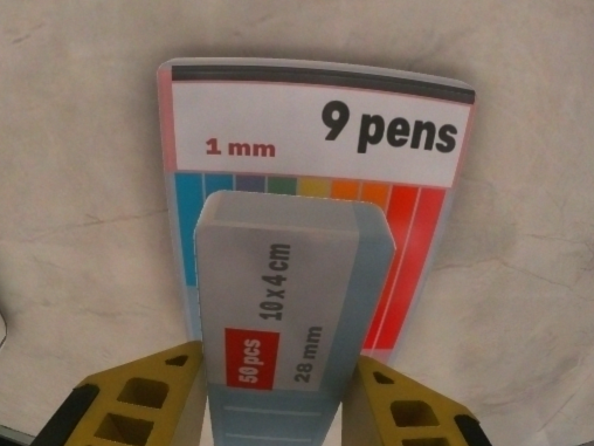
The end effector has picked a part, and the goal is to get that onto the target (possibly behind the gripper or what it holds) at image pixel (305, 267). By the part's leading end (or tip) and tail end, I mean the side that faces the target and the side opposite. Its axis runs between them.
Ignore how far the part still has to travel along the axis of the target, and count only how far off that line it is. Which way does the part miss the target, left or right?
left

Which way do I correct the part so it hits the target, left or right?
right

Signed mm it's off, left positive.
8.4 mm

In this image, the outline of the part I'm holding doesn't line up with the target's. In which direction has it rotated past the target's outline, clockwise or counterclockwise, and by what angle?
Clockwise, 1.5°.

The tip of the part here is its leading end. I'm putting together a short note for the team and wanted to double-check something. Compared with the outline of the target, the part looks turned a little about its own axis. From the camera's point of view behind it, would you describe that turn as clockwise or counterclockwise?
Clockwise
